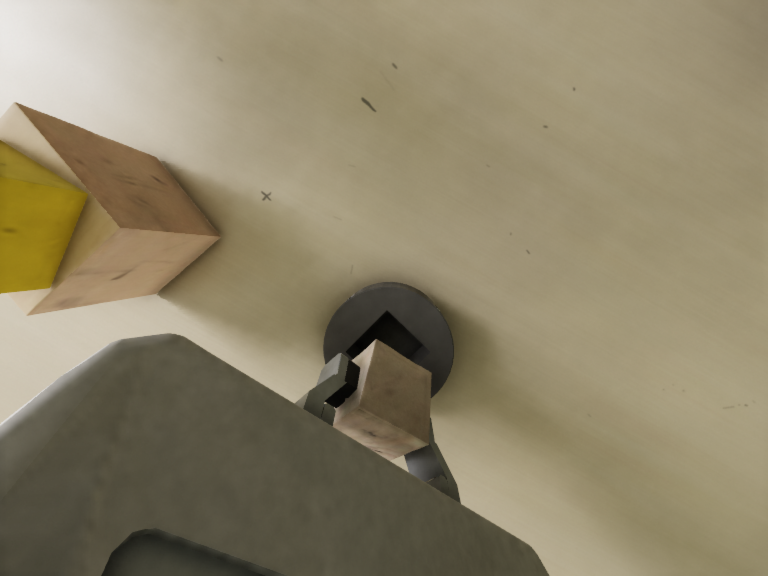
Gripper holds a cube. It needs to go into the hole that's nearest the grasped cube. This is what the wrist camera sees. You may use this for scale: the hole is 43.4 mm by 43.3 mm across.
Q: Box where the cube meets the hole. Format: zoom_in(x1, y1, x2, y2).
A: zoom_in(250, 220, 490, 460)
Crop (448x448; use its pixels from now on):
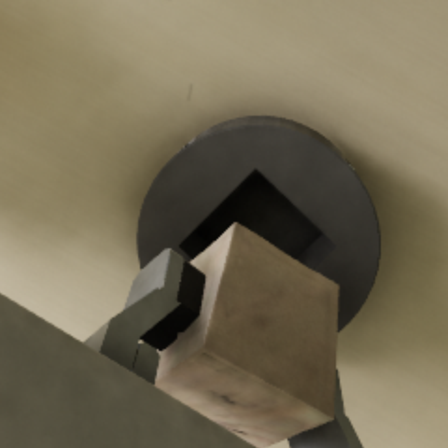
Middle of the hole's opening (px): (256, 246)
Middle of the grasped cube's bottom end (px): (251, 281)
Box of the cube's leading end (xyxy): [170, 220, 339, 332]
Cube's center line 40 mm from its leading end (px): (225, 408)
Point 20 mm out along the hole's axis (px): (254, 267)
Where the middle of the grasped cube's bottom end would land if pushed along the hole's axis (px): (256, 247)

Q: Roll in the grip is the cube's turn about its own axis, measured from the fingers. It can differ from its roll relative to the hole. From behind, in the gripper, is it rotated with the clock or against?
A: against

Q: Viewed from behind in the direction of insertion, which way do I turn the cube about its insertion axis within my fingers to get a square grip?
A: Clockwise

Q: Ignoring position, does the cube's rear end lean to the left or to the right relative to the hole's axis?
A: Left

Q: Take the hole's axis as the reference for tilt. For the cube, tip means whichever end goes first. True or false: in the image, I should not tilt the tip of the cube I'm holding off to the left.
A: False

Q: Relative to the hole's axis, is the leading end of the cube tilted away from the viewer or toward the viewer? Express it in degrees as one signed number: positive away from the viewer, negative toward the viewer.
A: -29

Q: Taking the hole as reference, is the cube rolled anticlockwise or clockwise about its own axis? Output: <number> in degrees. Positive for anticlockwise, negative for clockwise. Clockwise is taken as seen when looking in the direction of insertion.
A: 5
